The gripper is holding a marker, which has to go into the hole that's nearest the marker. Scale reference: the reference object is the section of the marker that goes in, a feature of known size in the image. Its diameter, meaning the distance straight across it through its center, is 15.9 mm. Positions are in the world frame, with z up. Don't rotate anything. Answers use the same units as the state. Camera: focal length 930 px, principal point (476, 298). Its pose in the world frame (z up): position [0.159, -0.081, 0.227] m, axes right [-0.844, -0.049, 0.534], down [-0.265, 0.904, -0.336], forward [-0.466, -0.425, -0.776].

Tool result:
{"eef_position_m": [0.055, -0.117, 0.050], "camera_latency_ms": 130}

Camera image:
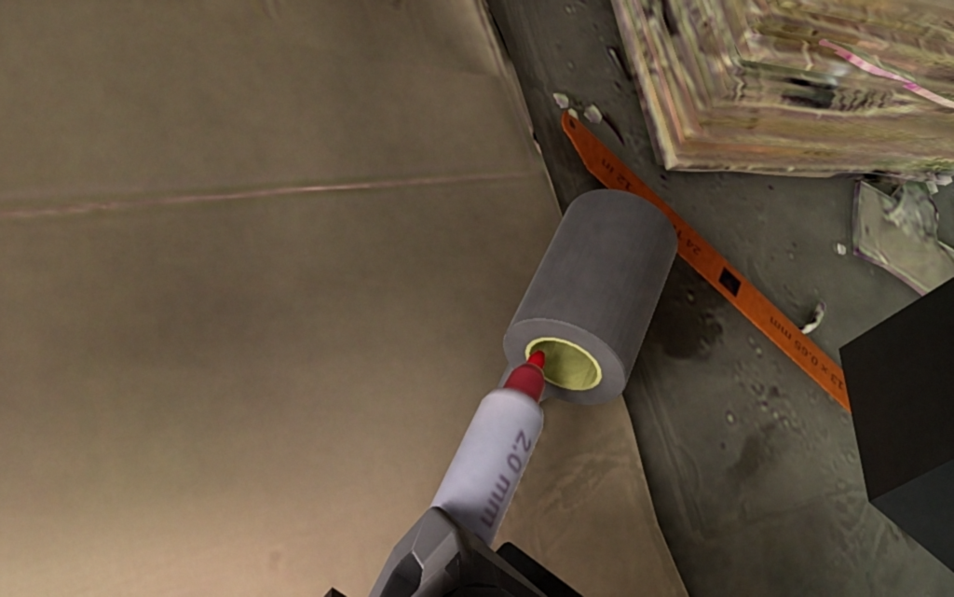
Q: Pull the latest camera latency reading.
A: 130 ms

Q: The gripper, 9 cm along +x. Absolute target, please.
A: [0.145, -0.117, 0.050]
